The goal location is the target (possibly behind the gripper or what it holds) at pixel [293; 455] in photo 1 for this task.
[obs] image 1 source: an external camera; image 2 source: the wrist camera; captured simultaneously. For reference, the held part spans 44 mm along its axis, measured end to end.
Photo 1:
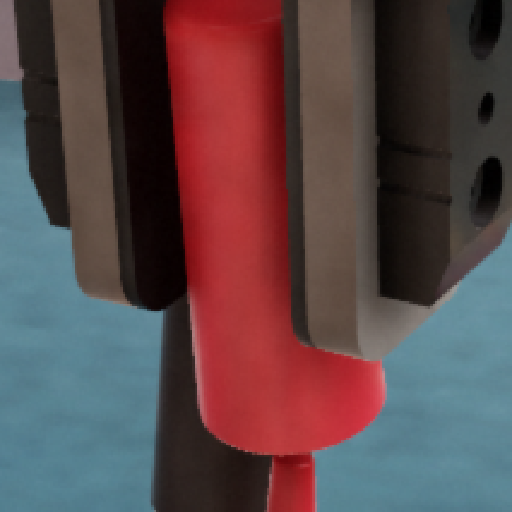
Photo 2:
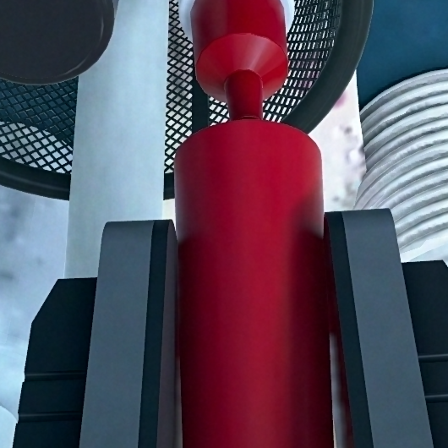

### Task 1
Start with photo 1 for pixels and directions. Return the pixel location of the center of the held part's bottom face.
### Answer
(292, 401)

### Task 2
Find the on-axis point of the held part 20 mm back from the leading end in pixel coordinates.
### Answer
(271, 221)

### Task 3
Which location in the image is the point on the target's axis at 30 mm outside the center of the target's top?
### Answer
(296, 159)

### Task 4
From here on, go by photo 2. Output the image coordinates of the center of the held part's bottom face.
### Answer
(247, 160)

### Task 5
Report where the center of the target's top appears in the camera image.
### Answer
(246, 127)

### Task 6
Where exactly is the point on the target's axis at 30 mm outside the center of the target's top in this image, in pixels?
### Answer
(254, 332)

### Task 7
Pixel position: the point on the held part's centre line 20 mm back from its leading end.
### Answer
(253, 317)

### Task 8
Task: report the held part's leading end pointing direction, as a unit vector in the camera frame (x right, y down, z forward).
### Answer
[-0.04, -0.85, 0.52]

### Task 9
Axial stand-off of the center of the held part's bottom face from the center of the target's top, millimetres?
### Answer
5.7 mm

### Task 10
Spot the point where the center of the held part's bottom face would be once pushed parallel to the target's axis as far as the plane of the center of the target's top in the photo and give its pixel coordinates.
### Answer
(246, 128)

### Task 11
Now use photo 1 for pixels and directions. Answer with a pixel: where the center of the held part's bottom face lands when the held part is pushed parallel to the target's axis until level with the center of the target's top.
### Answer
(292, 456)

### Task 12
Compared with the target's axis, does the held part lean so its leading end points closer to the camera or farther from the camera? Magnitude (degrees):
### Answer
10 deg farther

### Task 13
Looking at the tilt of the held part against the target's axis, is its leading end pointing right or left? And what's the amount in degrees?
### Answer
6 deg right
